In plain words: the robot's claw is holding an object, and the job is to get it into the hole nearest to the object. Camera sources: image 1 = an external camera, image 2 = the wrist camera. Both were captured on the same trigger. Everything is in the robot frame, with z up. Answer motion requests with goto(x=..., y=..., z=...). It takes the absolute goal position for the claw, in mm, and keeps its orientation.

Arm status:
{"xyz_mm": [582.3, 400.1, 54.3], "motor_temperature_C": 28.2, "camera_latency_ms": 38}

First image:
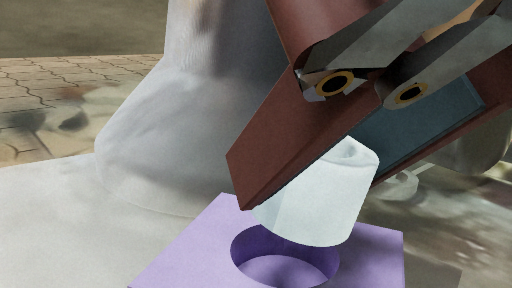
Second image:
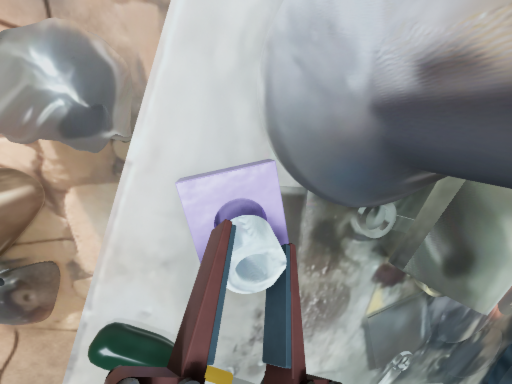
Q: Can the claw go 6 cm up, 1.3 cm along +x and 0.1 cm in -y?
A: goto(x=595.3, y=399.1, z=114.3)
